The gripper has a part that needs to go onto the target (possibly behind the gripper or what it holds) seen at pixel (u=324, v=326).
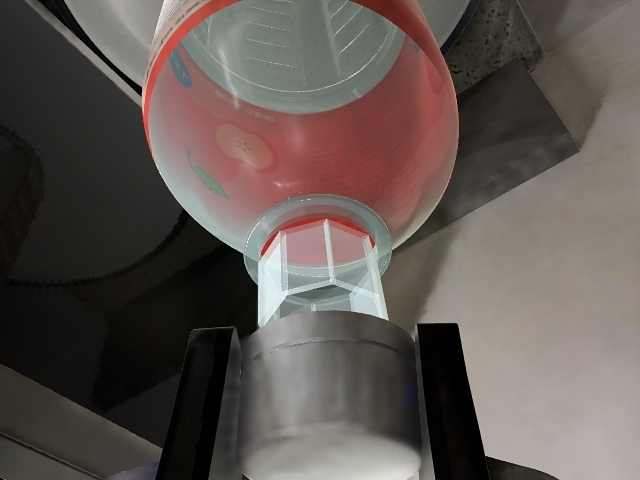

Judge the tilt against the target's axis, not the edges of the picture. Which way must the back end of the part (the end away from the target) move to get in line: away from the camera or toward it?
Toward it
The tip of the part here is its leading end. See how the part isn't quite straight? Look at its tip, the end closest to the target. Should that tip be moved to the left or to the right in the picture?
Left
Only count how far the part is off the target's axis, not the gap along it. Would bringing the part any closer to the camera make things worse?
Yes
